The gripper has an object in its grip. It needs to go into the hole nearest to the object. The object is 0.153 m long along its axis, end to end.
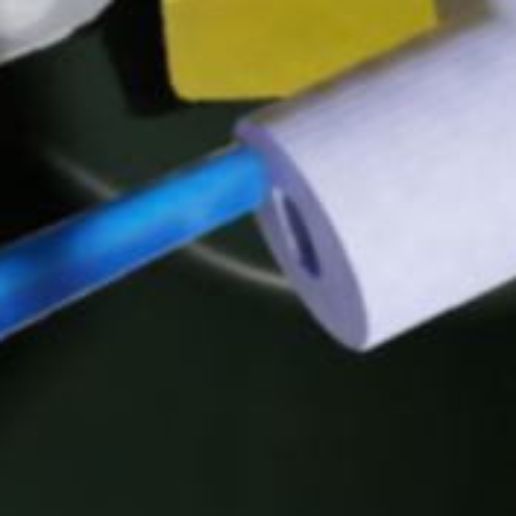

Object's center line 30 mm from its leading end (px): (69, 261)
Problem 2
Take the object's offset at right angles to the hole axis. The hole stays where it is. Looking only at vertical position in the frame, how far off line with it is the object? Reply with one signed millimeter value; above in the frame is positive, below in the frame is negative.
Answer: +9.8 mm
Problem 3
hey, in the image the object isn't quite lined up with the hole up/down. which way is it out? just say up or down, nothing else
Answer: up
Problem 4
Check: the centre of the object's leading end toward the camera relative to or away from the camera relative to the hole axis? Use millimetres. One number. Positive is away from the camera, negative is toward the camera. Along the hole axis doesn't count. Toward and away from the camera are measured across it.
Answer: +0.1
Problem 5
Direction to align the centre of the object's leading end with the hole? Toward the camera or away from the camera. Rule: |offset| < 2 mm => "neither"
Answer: neither
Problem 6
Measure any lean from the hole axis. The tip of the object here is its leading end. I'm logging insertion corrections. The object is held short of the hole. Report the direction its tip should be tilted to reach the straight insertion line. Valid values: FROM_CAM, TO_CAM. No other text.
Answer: TO_CAM
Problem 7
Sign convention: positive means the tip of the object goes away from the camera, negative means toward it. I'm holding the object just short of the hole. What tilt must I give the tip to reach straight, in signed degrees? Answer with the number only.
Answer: -13
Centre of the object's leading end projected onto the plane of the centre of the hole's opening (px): (261, 167)
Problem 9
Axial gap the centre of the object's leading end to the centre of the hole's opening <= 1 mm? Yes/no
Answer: Yes
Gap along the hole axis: 0.6 mm
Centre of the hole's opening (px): (296, 233)
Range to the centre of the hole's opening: 20.0 cm
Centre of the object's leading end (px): (258, 169)
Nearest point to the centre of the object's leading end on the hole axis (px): (293, 235)
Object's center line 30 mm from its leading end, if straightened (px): (57, 264)
